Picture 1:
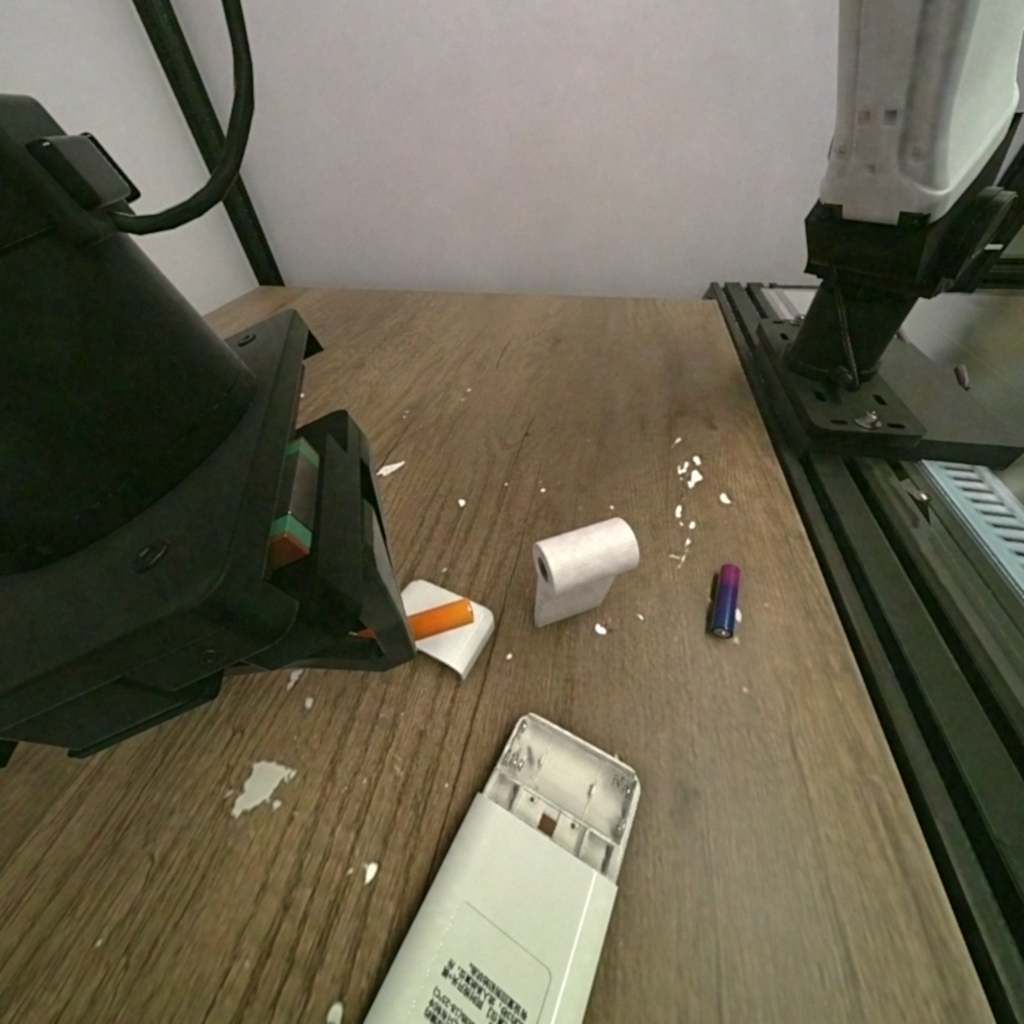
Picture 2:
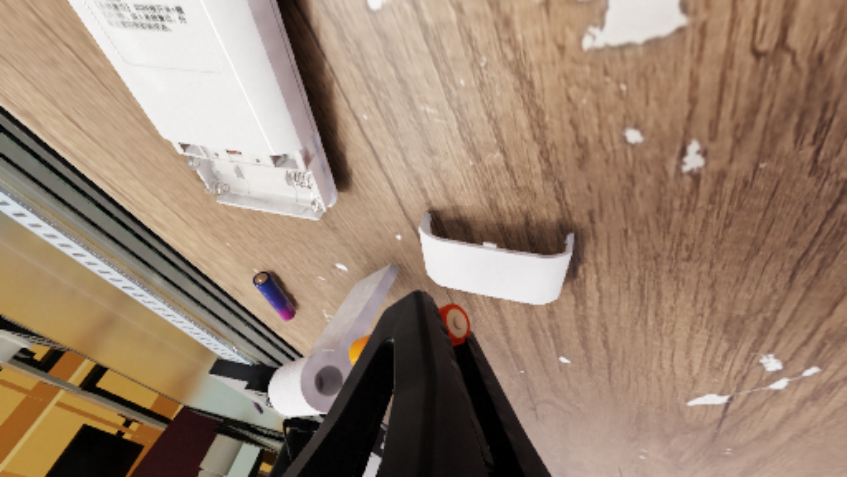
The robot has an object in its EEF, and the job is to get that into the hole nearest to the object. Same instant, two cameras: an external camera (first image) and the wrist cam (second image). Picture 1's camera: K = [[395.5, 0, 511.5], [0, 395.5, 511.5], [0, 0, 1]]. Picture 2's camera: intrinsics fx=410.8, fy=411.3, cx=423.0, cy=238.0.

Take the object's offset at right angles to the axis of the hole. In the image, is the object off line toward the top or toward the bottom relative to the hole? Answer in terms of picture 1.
Toward the bottom
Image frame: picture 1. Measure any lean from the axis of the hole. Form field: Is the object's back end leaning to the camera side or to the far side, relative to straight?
The back end leans 6° to the far side.
